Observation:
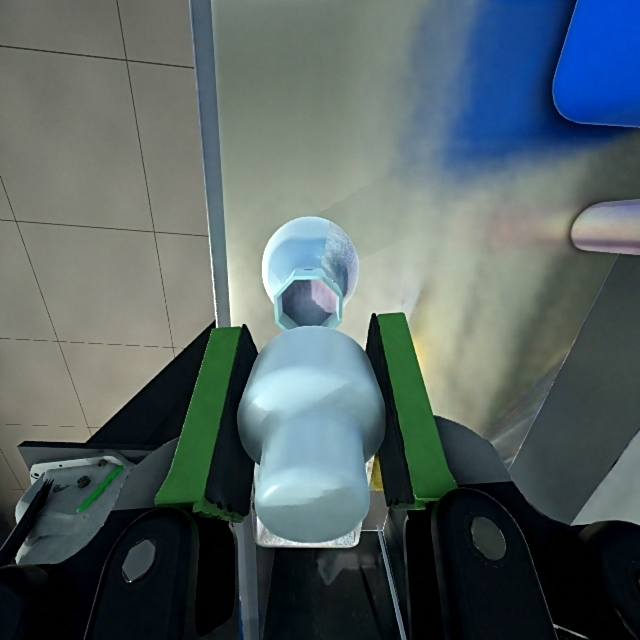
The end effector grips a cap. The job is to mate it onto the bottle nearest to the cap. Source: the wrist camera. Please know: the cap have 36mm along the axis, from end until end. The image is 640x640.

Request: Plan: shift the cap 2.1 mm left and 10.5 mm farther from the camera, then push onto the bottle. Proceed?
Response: No. That move goes the wrong way. Move the cap 2.1 mm left and 10.5 mm closer to the camera. Then slide it straight on.
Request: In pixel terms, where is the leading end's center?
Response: (312, 377)
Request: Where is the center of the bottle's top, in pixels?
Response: (308, 310)
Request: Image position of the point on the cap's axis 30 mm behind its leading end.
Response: (312, 476)
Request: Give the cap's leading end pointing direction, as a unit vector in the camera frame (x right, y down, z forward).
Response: [-0.03, -0.38, 0.92]
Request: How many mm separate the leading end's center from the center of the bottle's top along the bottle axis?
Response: 30.9 mm
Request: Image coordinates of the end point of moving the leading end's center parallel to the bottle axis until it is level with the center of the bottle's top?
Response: (312, 333)
